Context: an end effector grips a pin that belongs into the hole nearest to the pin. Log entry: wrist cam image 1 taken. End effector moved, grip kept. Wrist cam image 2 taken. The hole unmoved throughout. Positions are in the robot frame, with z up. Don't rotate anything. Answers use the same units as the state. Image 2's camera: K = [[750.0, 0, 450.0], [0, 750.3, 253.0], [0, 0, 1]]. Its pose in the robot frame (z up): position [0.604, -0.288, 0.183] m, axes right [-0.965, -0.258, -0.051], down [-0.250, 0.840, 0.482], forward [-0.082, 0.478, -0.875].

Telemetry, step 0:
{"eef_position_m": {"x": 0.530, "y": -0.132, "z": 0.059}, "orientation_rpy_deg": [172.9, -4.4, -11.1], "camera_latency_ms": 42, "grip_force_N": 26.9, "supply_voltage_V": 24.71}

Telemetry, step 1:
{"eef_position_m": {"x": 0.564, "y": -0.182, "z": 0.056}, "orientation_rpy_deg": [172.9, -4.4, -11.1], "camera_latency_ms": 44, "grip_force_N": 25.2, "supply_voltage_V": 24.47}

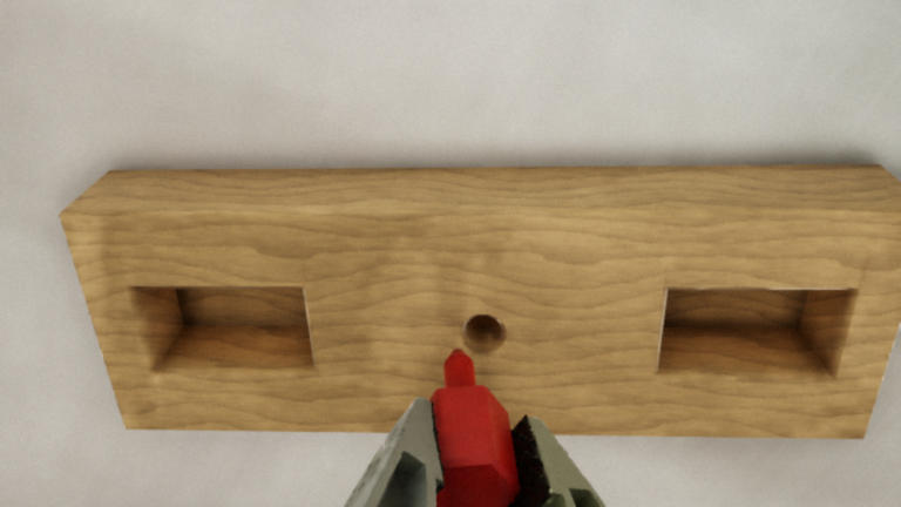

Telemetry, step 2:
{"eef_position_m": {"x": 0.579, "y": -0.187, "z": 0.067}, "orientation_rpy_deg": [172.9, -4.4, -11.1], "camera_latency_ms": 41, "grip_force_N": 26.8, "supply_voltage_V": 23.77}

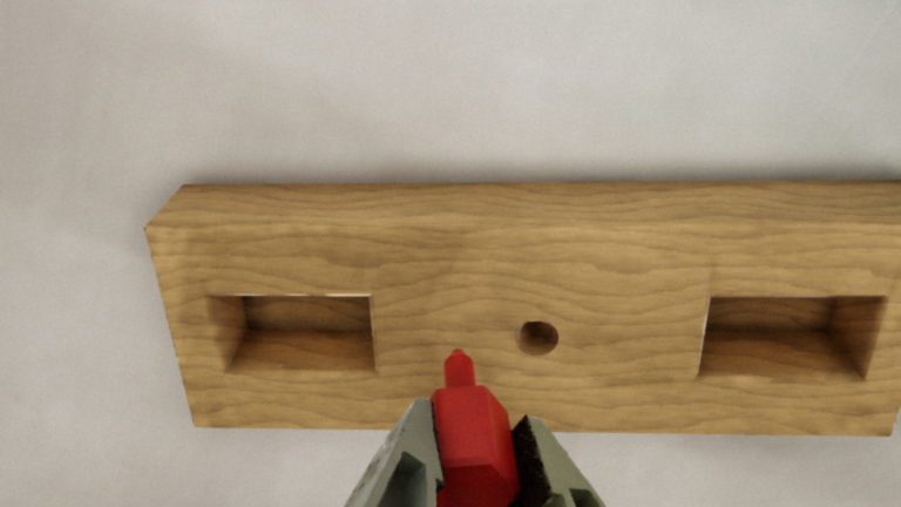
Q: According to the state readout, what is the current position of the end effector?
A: {"x": 0.579, "y": -0.187, "z": 0.067}
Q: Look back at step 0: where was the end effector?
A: {"x": 0.530, "y": -0.132, "z": 0.059}
